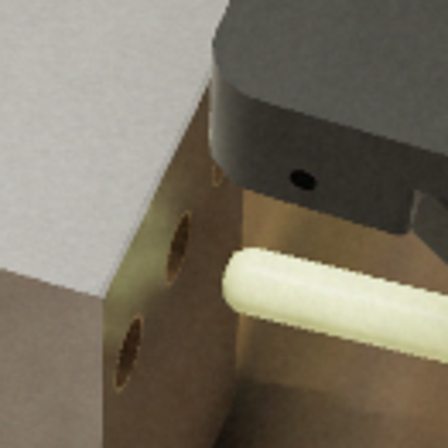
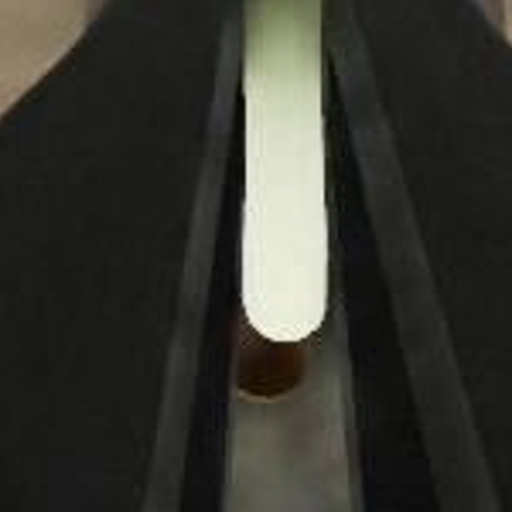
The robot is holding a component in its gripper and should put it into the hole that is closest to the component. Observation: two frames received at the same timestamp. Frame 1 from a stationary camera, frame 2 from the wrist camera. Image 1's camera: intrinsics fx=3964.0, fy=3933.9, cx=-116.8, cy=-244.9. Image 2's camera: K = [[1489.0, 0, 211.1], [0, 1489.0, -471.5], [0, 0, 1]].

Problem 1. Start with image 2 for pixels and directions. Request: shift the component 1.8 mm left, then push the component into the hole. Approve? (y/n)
No. Swing the component's tail end 4° away from the camera, pivoting on its leading end. Then make that move, and push it straight in.

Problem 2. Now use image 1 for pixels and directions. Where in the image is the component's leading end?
[227, 275]

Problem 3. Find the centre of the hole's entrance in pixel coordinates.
[178, 248]

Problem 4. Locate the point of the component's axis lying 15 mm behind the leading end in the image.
[358, 307]

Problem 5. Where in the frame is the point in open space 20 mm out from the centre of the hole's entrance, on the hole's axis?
[350, 297]

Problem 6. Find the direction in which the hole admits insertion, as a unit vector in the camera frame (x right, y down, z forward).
[-0.92, -0.23, 0.31]

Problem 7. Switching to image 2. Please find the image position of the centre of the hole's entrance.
[265, 355]

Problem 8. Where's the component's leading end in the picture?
[284, 313]

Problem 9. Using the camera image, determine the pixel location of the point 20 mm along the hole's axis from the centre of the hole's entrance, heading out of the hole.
[262, 212]

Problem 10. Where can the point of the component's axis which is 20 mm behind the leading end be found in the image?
[283, 177]

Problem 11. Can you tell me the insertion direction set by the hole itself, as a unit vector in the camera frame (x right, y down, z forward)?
[0.03, 0.88, 0.48]

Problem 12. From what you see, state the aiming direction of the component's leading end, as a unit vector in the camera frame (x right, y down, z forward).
[0.03, 0.84, 0.54]

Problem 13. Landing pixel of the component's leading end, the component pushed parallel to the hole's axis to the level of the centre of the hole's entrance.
[285, 357]

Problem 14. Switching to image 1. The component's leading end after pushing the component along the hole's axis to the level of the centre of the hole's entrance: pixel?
[172, 259]

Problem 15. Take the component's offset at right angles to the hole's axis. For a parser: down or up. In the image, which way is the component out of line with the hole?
down

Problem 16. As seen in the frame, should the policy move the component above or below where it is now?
Above

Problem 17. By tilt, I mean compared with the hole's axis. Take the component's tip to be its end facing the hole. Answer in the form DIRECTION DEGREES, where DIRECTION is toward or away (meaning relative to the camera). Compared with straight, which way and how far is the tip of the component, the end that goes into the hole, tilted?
away 3

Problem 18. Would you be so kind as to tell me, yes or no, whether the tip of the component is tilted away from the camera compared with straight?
Yes
